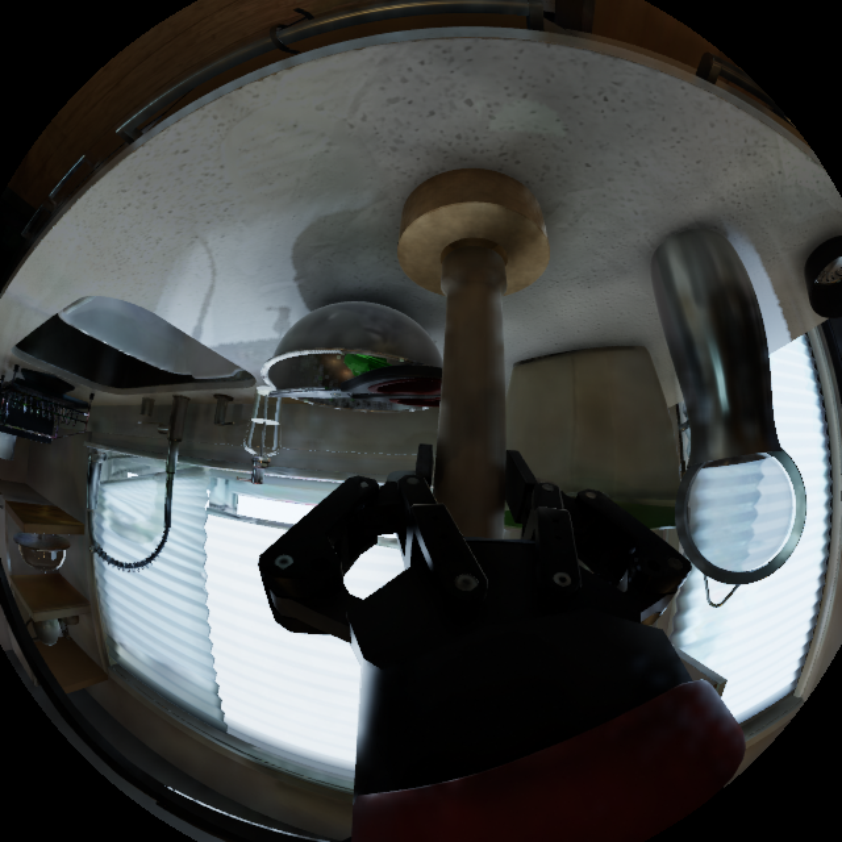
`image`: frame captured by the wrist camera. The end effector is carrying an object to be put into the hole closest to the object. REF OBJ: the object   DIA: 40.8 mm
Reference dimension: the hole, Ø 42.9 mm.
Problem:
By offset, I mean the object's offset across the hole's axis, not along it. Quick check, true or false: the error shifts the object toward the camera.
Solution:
False

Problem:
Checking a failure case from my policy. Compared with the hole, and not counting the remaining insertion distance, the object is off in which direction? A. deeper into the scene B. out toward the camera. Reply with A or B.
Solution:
A

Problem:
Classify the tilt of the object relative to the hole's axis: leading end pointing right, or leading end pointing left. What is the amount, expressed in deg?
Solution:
Right, 1°
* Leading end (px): [473, 264]
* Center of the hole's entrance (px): [474, 259]
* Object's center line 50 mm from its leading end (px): [474, 331]
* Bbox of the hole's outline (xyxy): [440, 237, 507, 278]
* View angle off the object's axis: 50°
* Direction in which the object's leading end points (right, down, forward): [0.07, -0.97, 0.22]
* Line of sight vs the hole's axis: 50°
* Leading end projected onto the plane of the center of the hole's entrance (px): [473, 262]
